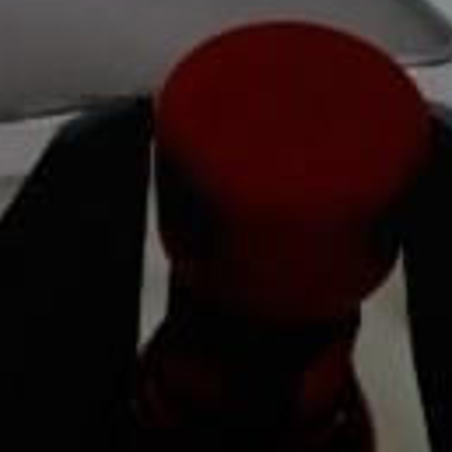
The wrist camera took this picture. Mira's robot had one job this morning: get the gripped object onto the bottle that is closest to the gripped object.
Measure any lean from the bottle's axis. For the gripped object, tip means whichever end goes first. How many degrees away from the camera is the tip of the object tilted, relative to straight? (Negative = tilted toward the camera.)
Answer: 11°
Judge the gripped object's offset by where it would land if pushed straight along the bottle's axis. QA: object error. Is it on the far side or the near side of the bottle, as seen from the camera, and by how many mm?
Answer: Far side, 6.1 mm
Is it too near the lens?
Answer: No
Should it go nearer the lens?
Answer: Yes
